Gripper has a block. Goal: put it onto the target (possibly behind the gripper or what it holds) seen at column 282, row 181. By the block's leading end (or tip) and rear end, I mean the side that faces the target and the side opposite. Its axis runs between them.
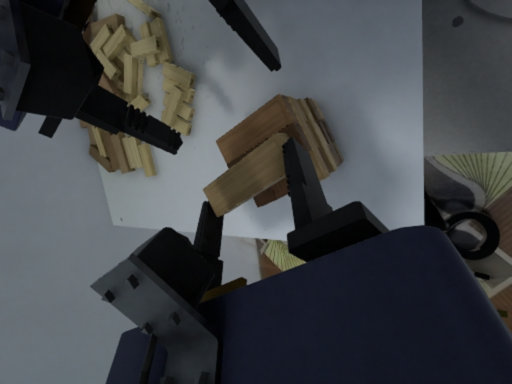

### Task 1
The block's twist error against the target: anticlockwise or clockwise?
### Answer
The twist error is anticlockwise.

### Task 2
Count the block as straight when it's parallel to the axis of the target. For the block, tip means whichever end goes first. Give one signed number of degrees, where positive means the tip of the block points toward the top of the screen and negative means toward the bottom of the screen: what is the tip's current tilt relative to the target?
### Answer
-2.6

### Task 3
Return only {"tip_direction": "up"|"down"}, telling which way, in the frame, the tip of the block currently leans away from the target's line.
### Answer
{"tip_direction": "down"}

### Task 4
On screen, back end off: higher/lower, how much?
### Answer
Higher, 2.6°

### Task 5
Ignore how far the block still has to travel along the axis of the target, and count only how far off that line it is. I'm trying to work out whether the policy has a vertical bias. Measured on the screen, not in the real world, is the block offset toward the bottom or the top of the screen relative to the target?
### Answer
Top

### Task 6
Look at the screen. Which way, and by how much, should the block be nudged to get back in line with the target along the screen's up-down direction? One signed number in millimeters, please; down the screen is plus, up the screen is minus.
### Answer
+10 mm

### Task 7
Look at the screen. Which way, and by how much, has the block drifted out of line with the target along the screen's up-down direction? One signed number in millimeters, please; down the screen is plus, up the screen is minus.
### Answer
-10 mm
